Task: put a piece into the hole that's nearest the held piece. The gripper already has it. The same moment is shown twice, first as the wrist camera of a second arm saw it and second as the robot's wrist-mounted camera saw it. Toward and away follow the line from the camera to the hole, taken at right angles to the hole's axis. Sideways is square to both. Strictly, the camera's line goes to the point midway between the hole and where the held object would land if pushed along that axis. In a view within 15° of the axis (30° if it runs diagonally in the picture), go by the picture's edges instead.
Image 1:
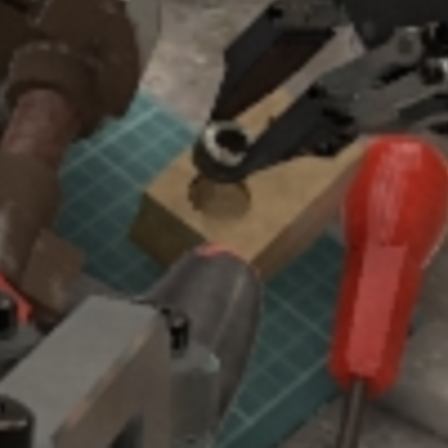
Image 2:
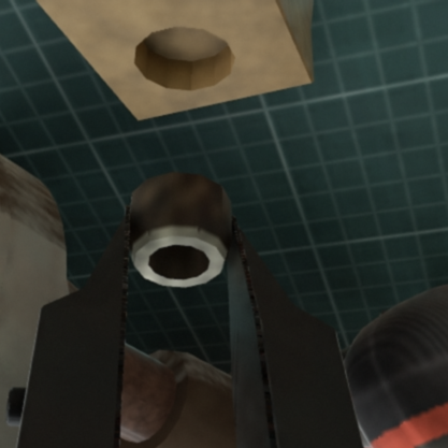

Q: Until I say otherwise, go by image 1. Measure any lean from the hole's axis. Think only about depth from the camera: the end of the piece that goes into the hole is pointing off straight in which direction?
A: Toward the camera
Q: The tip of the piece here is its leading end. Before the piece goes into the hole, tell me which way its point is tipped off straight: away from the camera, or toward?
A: Toward
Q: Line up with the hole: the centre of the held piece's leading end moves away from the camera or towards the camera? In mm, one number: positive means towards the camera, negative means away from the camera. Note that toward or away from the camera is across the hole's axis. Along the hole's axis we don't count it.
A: -2
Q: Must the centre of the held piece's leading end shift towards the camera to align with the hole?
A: No
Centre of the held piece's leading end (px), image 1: [220, 160]
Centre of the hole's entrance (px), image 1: [219, 195]
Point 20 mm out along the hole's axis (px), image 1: [225, 171]
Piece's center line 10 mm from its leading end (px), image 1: [229, 145]
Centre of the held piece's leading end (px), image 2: [180, 205]
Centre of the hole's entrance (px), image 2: [184, 60]
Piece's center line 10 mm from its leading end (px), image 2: [179, 249]
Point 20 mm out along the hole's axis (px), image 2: [181, 145]
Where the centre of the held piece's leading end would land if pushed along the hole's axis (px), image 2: [184, 69]
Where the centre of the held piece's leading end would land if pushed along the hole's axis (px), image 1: [211, 197]
